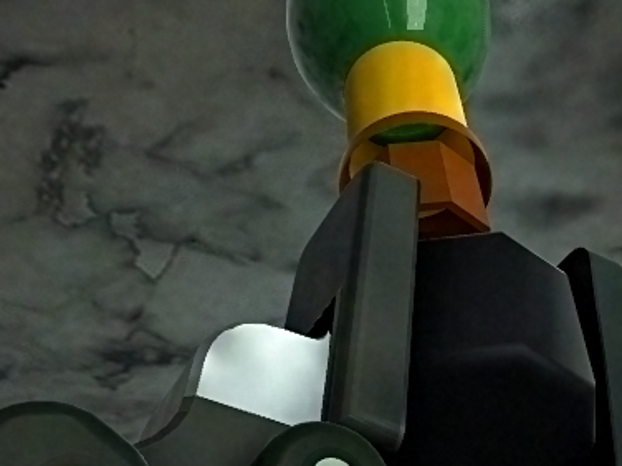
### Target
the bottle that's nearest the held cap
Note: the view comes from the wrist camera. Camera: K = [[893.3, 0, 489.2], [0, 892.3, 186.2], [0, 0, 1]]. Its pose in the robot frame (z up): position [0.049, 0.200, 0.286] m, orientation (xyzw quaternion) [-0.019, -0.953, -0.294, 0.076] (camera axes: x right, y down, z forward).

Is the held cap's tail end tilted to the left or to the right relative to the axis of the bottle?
Left

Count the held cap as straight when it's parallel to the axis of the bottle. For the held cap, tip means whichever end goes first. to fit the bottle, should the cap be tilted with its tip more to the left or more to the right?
left

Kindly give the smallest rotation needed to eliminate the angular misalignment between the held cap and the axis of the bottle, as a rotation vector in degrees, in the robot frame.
[-1, -4, 0]

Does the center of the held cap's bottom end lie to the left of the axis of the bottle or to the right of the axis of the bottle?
Right

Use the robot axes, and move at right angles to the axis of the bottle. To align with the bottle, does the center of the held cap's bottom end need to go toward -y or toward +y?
+y

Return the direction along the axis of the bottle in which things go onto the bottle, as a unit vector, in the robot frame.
[0.00, 0.00, -1.00]

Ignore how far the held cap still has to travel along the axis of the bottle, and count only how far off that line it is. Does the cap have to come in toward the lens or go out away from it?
out

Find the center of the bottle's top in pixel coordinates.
(427, 255)

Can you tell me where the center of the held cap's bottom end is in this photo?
(465, 309)

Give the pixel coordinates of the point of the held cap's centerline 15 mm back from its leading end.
(475, 400)

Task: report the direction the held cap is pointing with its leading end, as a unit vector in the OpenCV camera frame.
[-0.09, -0.55, 0.83]

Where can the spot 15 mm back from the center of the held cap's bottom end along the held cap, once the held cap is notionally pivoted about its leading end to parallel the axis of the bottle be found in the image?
(483, 400)

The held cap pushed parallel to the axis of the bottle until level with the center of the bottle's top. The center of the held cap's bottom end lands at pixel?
(440, 184)
